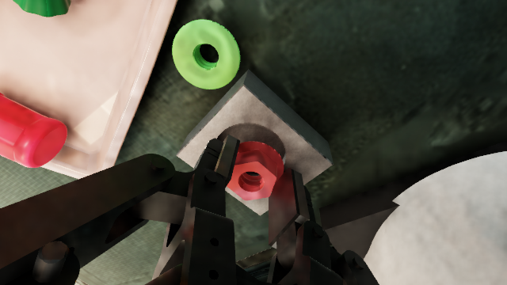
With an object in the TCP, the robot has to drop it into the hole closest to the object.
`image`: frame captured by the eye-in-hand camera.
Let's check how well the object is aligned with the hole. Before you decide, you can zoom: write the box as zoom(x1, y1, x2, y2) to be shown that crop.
zoom(200, 100, 330, 230)
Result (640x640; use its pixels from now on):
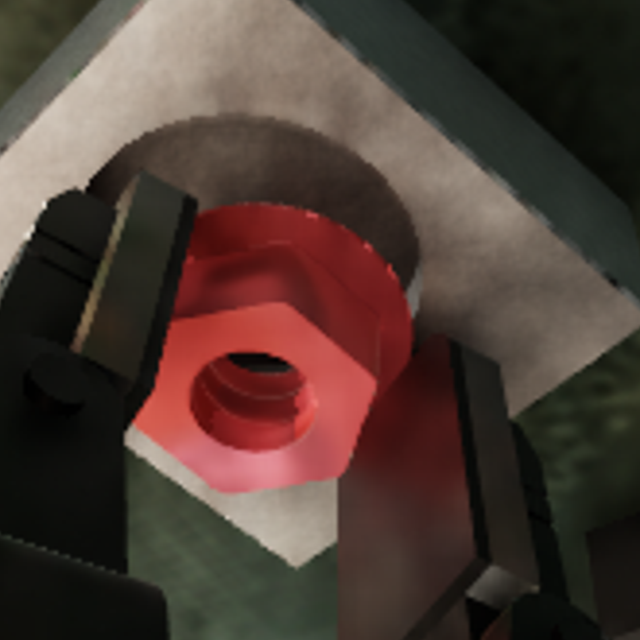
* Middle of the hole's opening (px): (243, 271)
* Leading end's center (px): (263, 329)
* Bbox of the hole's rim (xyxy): [68, 113, 422, 408]
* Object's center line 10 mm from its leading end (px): (255, 384)
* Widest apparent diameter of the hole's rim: 356 px
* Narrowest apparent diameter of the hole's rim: 291 px
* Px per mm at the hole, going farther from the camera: 7.4
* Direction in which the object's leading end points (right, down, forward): [0.09, -0.51, 0.86]
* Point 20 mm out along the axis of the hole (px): (221, 388)
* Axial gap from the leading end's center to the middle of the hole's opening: 1.0 mm
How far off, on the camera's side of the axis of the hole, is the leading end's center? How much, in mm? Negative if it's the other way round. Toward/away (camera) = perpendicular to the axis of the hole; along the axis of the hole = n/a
-6.7
